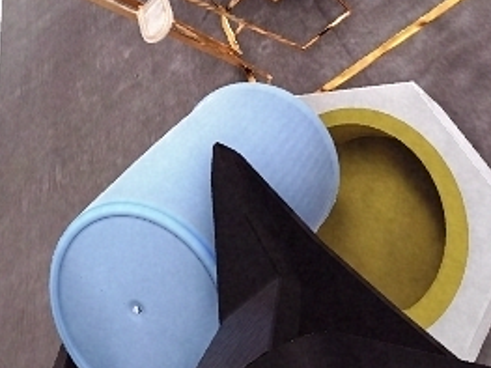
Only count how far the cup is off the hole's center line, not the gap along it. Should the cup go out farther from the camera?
No
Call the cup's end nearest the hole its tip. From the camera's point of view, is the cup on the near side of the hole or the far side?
The far side.
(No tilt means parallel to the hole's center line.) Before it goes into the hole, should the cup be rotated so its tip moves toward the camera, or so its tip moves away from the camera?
It should be rotated so its tip moves toward the camera.
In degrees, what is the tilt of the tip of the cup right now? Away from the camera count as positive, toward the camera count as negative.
+21°
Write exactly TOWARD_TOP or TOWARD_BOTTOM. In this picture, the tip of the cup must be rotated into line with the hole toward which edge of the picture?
TOWARD_BOTTOM
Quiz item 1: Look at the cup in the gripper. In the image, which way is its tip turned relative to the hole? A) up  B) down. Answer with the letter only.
A
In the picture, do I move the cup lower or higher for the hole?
Move it lower in the picture.
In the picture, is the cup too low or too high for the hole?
It's too high in the picture.
